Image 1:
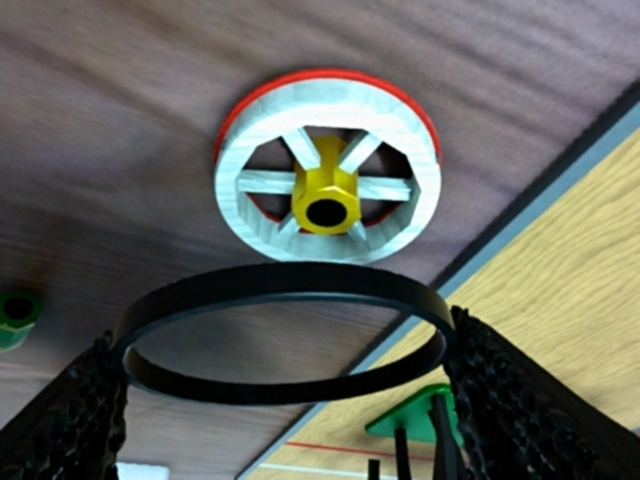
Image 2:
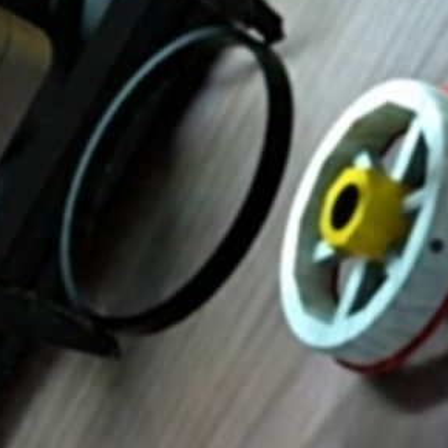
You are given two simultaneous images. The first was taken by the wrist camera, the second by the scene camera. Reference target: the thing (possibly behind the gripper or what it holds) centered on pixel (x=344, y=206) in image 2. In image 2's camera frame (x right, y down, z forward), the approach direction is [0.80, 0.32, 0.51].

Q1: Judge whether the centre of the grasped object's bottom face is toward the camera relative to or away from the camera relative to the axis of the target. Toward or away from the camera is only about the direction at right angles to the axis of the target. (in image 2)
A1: Toward

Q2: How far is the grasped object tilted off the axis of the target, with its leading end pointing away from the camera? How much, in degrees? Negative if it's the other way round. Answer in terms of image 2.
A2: 6

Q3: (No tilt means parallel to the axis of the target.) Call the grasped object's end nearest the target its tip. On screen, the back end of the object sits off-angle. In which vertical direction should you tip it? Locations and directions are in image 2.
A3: Down

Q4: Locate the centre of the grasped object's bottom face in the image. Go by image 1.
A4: (289, 342)

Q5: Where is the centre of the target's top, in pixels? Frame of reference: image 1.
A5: (326, 213)

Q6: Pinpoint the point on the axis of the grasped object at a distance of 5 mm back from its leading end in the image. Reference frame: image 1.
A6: (289, 364)

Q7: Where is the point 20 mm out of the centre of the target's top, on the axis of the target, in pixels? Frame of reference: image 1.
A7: (326, 269)

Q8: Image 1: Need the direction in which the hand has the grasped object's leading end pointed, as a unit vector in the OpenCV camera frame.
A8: [-0.07, -0.83, 0.56]

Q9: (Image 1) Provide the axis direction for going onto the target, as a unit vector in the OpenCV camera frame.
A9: [0.02, -0.76, 0.65]

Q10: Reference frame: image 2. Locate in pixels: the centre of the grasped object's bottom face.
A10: (185, 185)

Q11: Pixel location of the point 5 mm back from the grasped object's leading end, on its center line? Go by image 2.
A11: (167, 176)

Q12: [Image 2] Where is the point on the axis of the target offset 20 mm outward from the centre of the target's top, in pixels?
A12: (270, 178)

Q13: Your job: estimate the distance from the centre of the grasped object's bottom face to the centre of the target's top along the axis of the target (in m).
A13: 0.040

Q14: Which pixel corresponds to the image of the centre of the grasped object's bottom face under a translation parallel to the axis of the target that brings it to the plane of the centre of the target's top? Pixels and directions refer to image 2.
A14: (334, 241)

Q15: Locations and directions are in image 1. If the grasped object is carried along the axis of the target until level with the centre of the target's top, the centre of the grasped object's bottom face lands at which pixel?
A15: (297, 215)

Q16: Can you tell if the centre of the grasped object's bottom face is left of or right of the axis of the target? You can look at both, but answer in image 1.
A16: Left

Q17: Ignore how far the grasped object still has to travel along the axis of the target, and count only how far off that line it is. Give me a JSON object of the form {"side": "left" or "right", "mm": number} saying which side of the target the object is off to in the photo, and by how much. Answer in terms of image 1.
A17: {"side": "left", "mm": 8}
